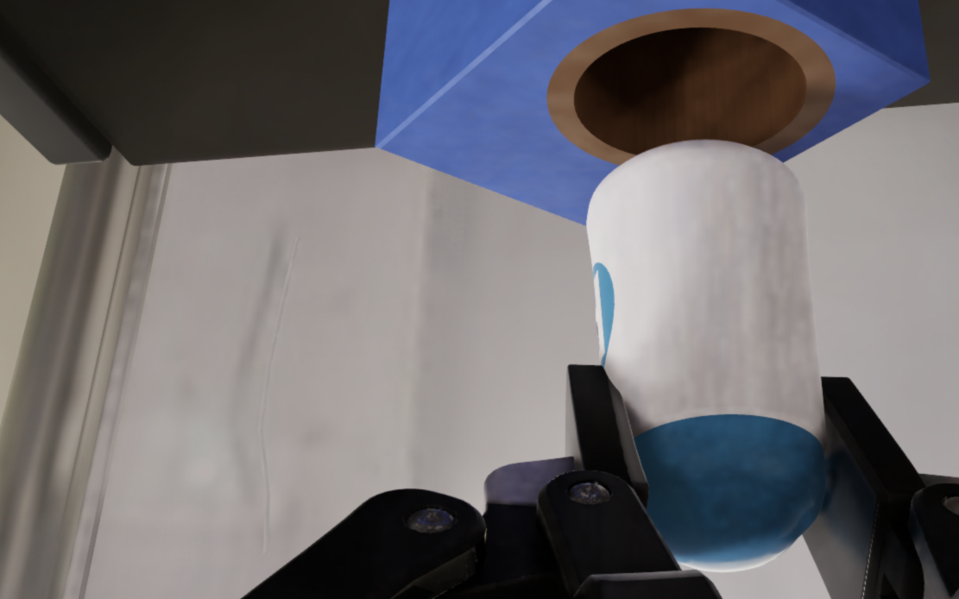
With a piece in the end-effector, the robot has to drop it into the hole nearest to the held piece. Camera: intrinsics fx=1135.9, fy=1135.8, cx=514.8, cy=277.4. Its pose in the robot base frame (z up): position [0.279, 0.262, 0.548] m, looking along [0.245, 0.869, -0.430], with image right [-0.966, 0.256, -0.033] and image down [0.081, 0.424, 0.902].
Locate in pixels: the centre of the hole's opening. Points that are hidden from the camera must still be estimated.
[688, 99]

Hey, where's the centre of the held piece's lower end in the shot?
[693, 201]

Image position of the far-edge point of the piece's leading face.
[696, 261]

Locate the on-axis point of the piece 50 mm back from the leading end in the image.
[721, 490]

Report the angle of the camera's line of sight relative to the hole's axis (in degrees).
56°

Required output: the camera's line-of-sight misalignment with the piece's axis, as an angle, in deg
52°

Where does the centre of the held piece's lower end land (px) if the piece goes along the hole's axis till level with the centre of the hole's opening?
[690, 127]

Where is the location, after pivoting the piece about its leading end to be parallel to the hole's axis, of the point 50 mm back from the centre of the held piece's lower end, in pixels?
[705, 510]

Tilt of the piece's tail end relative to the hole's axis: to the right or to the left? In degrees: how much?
right, 2°

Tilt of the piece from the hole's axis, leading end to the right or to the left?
left

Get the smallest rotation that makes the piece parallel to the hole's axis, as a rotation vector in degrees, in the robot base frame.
[-9, 3, 0]

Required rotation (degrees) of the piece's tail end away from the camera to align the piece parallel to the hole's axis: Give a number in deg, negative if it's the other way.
9

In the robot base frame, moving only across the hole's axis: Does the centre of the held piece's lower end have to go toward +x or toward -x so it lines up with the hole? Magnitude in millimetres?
-x, 0.7 mm

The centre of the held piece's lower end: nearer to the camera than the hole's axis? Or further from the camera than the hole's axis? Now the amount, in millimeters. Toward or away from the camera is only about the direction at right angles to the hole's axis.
further, 8.1 mm

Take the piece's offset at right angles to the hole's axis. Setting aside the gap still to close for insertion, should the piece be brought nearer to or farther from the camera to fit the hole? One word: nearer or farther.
nearer

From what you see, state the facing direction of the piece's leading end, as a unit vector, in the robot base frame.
[0.06, 0.15, -0.99]
